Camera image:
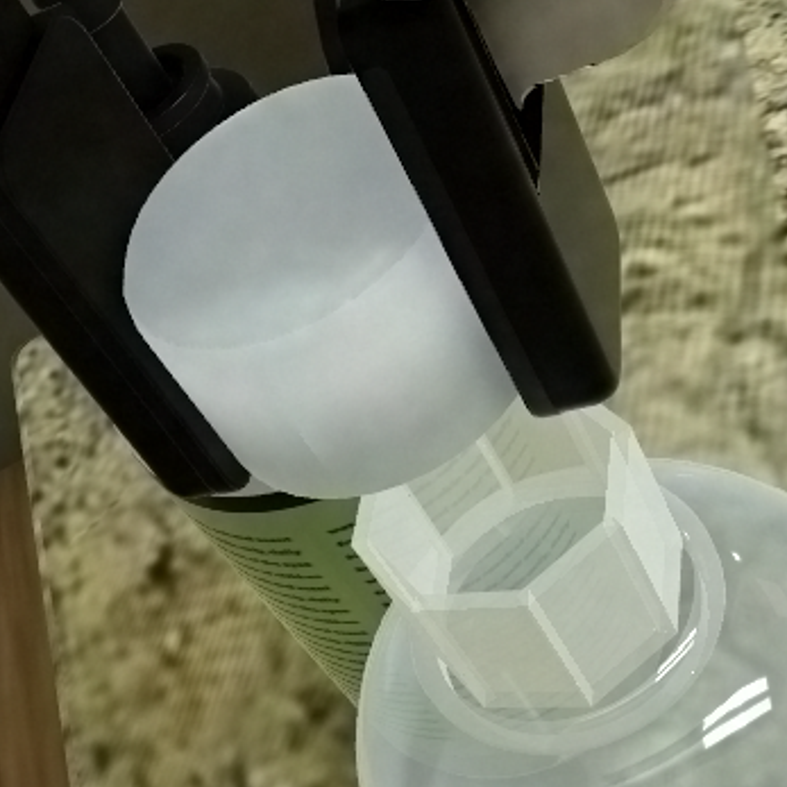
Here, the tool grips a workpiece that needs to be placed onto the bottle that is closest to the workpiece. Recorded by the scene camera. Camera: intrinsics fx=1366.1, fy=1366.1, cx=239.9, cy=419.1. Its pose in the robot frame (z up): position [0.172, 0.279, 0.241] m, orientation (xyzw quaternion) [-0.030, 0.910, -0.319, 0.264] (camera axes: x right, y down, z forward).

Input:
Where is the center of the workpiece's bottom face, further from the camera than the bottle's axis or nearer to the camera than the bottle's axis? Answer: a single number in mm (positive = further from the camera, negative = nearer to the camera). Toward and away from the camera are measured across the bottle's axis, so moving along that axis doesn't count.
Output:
+12.9
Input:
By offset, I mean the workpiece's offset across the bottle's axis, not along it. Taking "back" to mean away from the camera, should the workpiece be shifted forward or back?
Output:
forward
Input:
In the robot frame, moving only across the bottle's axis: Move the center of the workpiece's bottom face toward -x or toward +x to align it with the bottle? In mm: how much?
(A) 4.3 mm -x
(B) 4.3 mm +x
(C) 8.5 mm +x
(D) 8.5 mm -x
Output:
D
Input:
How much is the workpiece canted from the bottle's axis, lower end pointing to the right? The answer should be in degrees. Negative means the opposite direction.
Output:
0
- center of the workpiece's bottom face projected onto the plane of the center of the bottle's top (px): (407, 402)
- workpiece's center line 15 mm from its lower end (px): (298, 231)
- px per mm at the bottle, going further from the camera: 9.7
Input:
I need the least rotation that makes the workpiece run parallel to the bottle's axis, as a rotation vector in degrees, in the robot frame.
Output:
[0, 0, 0]
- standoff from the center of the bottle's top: 6.5 mm
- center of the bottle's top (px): (487, 487)
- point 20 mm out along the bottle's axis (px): (388, 324)
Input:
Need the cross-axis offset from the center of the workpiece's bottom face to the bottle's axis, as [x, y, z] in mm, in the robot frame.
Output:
[-8.5, 9.8, 0.0]
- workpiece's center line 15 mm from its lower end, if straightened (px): (299, 230)
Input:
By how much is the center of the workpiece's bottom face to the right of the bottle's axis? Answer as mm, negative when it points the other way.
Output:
-1.9
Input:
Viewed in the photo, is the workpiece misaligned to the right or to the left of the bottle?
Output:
Left
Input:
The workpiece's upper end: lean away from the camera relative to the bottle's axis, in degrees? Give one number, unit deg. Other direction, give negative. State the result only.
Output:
0
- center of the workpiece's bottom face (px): (377, 355)
